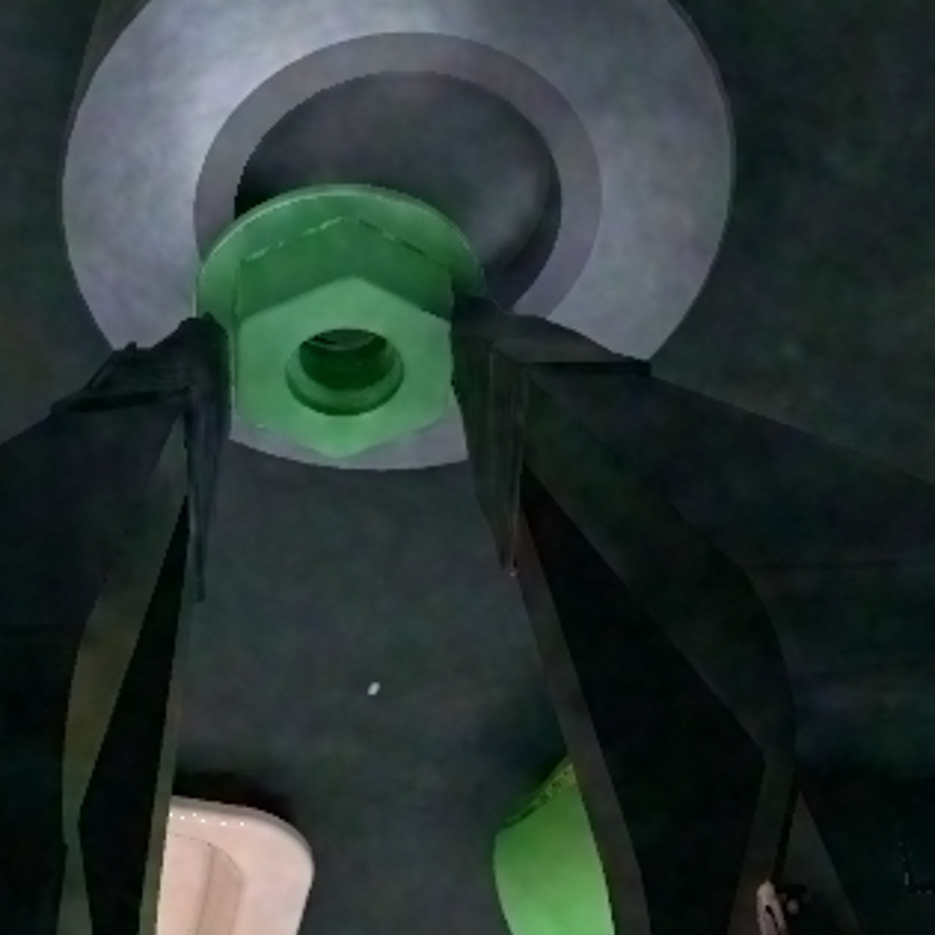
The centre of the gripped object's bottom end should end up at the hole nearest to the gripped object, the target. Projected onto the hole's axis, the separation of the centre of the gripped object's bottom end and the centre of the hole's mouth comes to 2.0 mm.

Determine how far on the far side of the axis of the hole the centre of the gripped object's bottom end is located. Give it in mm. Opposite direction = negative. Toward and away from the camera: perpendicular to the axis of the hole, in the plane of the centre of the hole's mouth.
+8.9
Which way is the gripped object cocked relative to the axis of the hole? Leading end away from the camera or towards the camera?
Towards
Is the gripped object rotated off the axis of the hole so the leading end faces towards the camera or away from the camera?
Towards
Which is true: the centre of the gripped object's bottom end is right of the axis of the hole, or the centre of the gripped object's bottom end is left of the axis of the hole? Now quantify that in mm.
8.1 mm left
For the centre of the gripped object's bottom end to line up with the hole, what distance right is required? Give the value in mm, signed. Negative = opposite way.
+8.1
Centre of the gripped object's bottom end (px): [339, 301]
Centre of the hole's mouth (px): [398, 219]
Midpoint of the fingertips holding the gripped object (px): [333, 325]
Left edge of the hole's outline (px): [235, 241]
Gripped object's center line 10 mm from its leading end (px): [343, 358]
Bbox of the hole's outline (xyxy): [233, 70, 561, 350]
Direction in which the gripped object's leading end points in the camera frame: [-0.03, -0.57, 0.82]
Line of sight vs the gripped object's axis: 40 degrees
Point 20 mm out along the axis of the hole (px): [416, 323]
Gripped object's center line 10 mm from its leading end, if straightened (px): [344, 353]
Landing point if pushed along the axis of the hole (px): [338, 291]
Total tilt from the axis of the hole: 4 degrees
